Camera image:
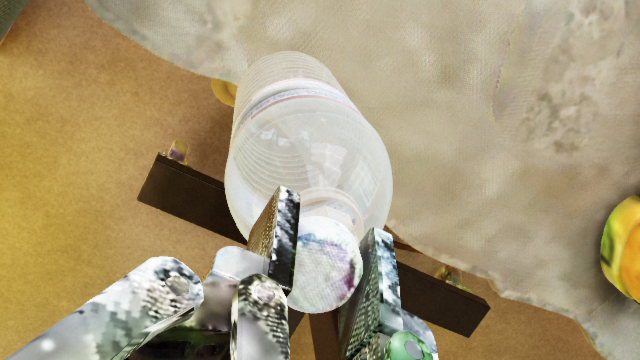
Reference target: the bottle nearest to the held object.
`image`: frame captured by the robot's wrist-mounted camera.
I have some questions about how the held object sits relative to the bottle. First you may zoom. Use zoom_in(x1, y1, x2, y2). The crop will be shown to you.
zoom_in(250, 180, 400, 330)
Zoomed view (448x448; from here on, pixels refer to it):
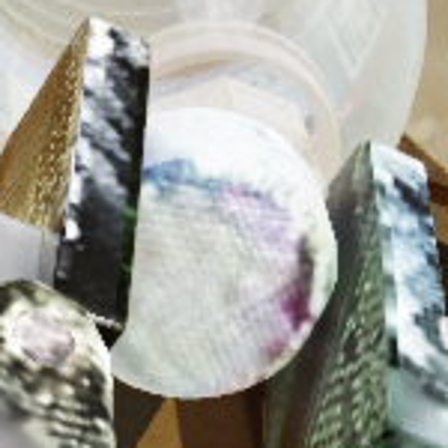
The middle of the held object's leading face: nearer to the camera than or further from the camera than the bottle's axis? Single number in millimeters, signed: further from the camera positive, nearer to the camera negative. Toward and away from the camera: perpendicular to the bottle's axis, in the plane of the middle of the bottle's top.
+0.2
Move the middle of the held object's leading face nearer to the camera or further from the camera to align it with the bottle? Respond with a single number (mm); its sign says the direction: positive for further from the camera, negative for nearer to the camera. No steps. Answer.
-0.2
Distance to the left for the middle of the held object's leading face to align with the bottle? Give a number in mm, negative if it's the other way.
-4.3
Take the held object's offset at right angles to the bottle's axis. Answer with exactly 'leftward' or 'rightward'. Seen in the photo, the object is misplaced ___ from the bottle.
leftward
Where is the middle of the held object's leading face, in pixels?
(190, 230)
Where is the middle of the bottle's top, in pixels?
(228, 204)
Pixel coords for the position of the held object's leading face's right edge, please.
(321, 198)
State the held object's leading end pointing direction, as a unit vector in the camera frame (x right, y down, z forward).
[-0.11, -0.34, 0.93]
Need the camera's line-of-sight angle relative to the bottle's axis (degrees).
29.7
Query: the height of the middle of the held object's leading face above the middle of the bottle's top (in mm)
2.8
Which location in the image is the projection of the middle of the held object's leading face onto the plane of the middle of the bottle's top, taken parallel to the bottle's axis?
(187, 216)
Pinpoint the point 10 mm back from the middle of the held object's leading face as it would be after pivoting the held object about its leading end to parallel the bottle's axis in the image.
(201, 283)
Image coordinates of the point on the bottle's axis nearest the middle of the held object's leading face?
(231, 218)
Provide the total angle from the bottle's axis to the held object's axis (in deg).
1.5
